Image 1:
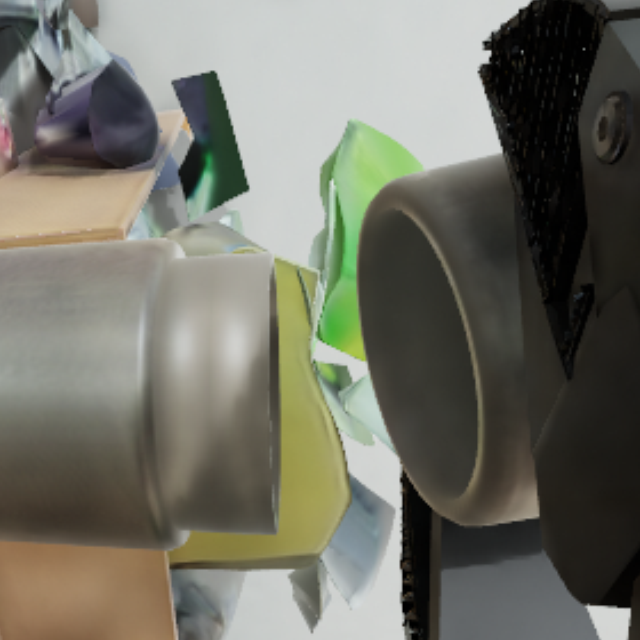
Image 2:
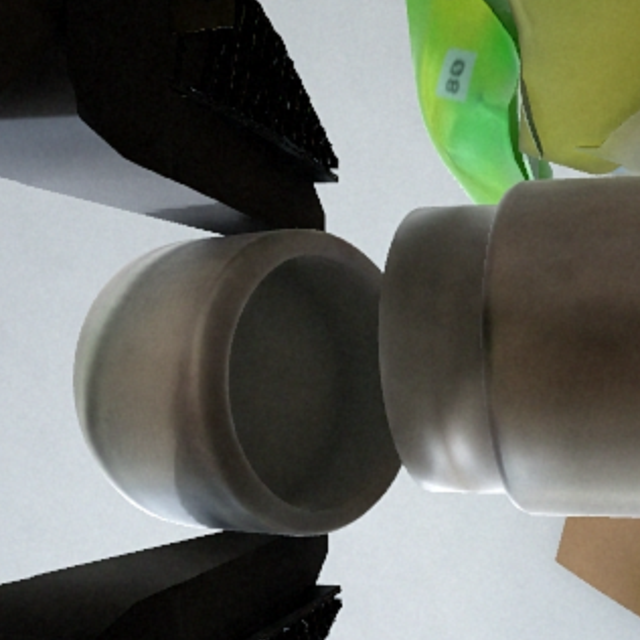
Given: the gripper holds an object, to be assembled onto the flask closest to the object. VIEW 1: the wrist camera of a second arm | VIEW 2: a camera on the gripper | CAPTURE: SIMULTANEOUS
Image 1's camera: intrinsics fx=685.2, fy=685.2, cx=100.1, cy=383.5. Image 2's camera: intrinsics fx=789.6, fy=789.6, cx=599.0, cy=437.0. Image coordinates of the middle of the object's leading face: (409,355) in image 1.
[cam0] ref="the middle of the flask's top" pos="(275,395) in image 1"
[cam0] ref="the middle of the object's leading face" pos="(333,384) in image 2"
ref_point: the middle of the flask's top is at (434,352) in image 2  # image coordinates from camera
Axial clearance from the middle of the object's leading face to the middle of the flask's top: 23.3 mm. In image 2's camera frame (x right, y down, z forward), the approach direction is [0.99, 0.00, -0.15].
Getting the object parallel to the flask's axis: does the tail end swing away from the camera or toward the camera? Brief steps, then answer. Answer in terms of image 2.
Leading end at (333,384)
30 mm back along its center line: (224,383)
If it were straight, that would be at (198,385)
The difference has a component of 21.6 px away from the camera
At about 2.96 px/mm, that's 21.6 / 2.96 = 7.3 mm
Its tail end leans asin(7.3 / 30) = 14° that way, so its leading end points toward the camera
Answer: Toward
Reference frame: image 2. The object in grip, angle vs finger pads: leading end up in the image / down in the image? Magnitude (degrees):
Up, 1 deg
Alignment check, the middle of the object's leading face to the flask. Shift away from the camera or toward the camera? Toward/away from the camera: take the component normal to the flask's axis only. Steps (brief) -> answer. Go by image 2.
Image 2: leading end at (333,384), flask at (434,352)
Image 1: leading end at (409,355), flask at (275,395)
Let g be the gap along the axis, d the offset away from image 2's camera, and s the offset downward in image 2
s ≈ 6.1 mm
In image 2 it looks 20.5 mm out along the axis: 0.94 g - 0.35 d + 0.01 s = 20.5
In image 1 it looks -7.0 mm across the axis (down is positive): -0.77 d - 0.64 s = -7.0
Solving: g = 23.2 mm, d = 4.0 mm
Answer: Toward
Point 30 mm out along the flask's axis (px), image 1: (448,393)
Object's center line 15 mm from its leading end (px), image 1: (496,337)
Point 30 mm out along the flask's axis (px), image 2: (290,354)
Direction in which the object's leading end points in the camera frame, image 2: [0.92, 0.03, -0.38]
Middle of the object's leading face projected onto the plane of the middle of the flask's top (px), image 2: (443,382)
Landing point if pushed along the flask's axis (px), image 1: (274,358)
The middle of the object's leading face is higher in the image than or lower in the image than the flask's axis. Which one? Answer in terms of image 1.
Higher
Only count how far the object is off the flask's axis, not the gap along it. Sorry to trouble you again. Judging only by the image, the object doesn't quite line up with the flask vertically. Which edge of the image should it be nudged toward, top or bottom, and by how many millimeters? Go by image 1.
Bottom, 7.1 mm
